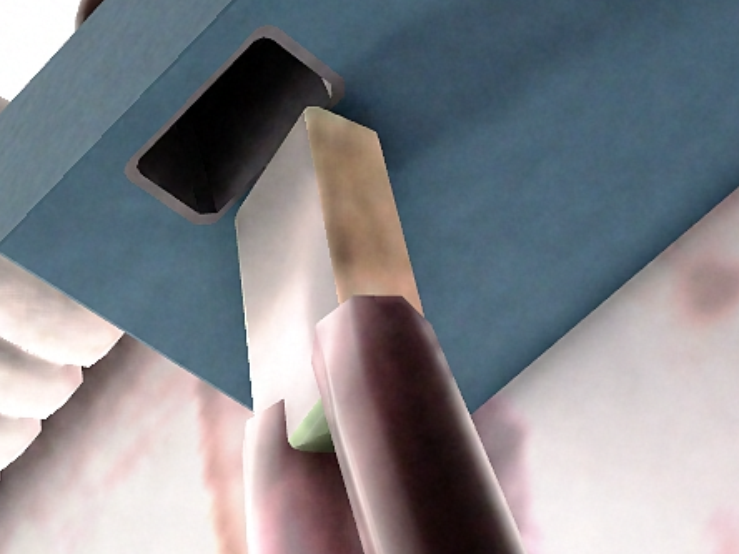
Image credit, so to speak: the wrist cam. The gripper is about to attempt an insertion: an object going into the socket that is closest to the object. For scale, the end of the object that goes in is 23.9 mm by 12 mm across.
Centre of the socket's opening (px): (235, 129)
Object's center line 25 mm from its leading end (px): (329, 278)
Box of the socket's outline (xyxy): [130, 31, 340, 220]
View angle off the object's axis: 32 deg
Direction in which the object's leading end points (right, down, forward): [-0.04, -0.47, 0.88]
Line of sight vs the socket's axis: 33 deg
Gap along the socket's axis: 2.7 mm
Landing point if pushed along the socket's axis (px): (298, 164)
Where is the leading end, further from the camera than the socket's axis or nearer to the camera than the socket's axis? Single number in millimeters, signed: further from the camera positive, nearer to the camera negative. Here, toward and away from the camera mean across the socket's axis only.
9.1
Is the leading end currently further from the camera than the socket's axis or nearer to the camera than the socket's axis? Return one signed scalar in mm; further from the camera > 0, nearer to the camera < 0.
9.1
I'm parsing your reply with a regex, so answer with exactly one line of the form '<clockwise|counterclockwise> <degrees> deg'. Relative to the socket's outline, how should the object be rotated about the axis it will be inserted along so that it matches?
clockwise 15 deg
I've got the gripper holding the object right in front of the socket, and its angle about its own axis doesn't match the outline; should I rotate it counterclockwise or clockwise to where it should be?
Rotate it 15° clockwise.
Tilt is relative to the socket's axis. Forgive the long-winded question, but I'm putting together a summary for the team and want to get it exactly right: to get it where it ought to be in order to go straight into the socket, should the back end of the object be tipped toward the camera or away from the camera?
Away
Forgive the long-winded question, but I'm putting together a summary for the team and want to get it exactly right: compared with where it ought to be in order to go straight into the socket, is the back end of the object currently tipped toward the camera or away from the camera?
Toward
